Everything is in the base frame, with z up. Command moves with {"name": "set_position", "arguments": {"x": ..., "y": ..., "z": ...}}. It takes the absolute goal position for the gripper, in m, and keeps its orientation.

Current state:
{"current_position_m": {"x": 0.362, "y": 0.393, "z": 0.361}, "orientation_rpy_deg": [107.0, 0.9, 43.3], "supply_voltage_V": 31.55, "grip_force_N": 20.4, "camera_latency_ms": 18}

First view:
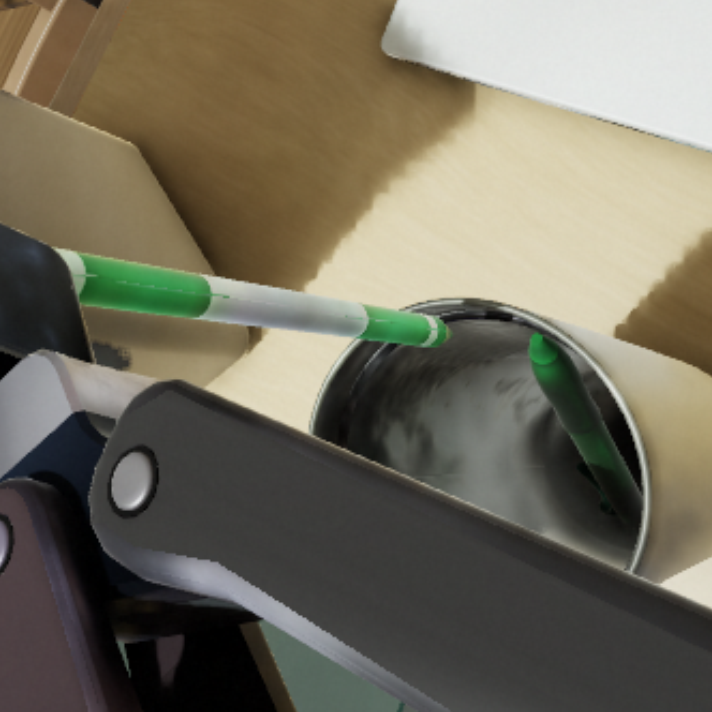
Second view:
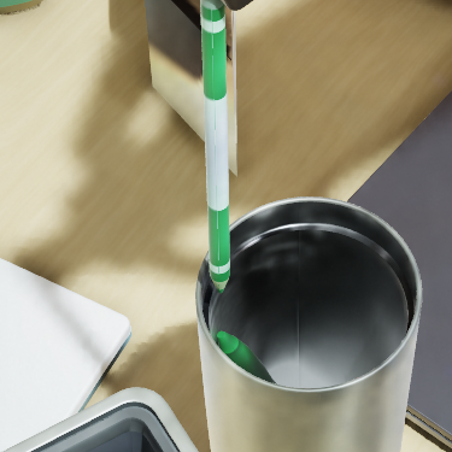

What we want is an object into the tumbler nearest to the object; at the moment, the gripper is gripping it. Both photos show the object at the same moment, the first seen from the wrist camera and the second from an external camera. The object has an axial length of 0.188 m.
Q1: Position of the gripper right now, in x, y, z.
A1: {"x": 0.362, "y": 0.393, "z": 0.361}
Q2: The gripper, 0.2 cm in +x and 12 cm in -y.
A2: {"name": "set_position", "arguments": {"x": 0.364, "y": 0.273, "z": 0.361}}
